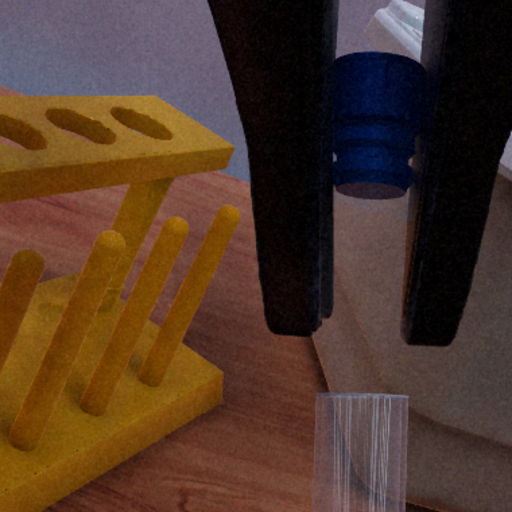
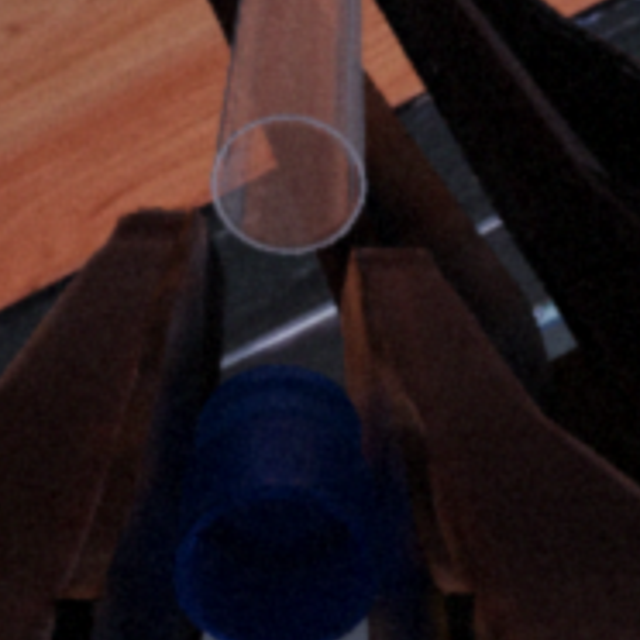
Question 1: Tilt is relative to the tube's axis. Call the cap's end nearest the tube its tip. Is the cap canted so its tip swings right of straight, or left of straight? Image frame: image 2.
Left
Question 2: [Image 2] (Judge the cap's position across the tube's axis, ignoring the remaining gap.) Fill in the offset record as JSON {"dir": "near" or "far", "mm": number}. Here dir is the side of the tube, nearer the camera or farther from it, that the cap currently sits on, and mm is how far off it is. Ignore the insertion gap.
{"dir": "far", "mm": 4.8}
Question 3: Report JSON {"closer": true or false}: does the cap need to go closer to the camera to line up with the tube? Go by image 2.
{"closer": true}
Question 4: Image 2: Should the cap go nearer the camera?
Yes
